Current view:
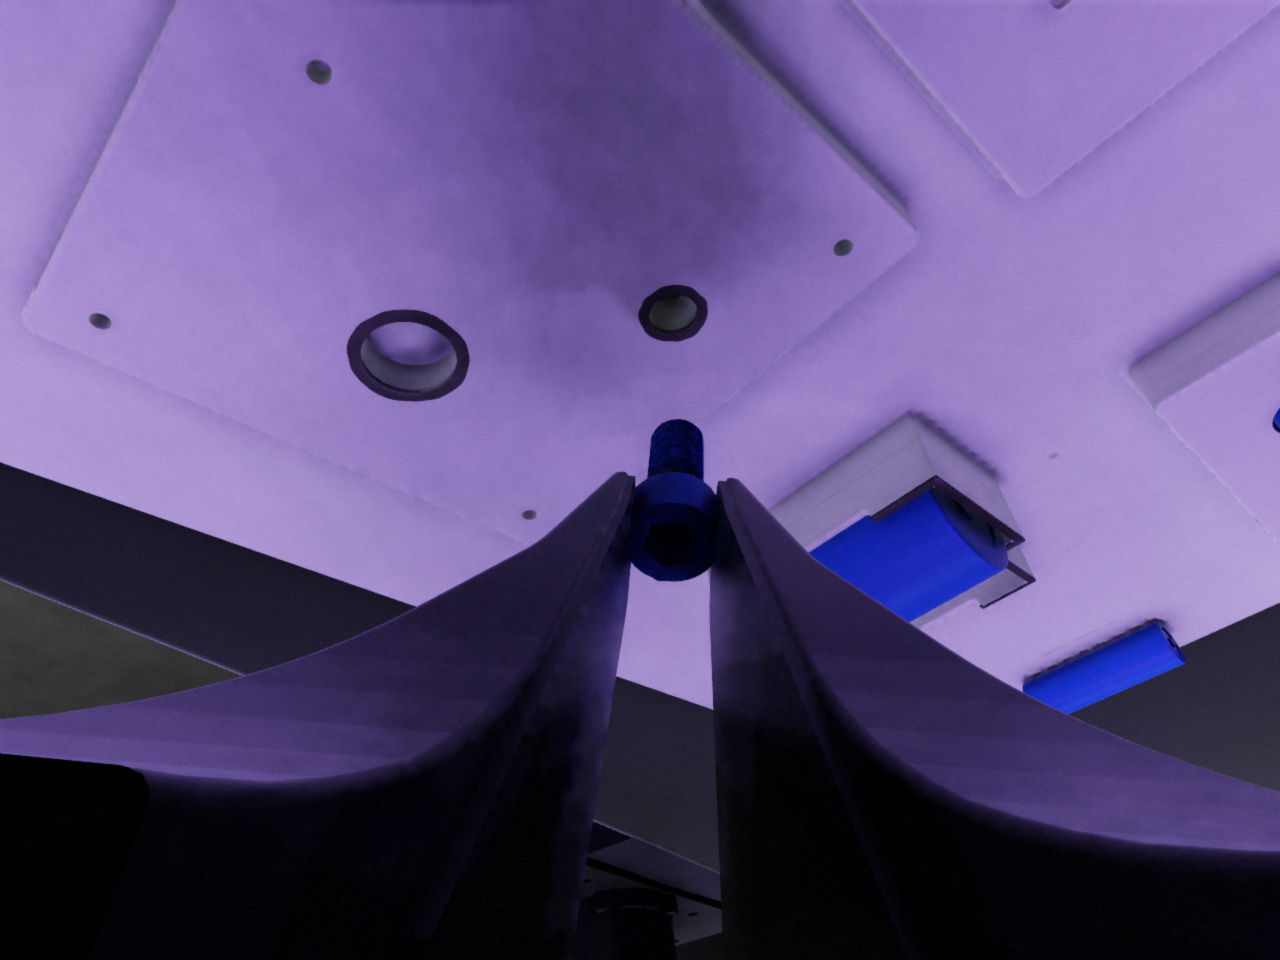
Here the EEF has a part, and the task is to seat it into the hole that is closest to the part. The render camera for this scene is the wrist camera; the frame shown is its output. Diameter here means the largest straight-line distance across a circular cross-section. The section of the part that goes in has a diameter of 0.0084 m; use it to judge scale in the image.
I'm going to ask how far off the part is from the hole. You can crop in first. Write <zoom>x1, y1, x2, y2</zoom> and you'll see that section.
<zoom>380, 100, 880, 600</zoom>
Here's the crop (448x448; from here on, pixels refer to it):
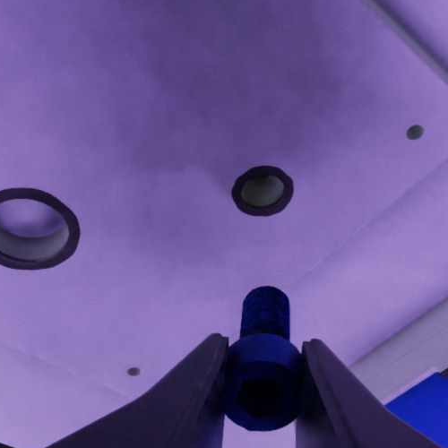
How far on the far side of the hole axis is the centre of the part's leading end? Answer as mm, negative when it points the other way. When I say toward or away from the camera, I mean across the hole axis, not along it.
-0.8
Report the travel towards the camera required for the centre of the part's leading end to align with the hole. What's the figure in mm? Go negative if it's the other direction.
-0.8
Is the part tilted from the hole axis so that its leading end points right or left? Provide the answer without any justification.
Right
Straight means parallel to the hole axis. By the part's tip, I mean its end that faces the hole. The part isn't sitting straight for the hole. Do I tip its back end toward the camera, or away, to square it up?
Away
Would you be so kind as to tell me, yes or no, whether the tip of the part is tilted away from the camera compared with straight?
Yes
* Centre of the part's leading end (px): (266, 305)
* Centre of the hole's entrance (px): (262, 192)
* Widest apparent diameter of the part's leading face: 47 px
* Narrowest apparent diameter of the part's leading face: 41 px
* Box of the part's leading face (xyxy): [243, 284, 289, 325]
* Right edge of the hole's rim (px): (284, 187)
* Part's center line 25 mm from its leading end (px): (261, 385)
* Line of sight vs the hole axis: 39°
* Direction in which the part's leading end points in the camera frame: [0.06, -0.52, 0.85]
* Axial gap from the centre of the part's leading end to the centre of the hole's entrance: 31.8 mm
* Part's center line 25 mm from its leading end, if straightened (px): (287, 420)
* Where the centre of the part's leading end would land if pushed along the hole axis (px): (245, 192)
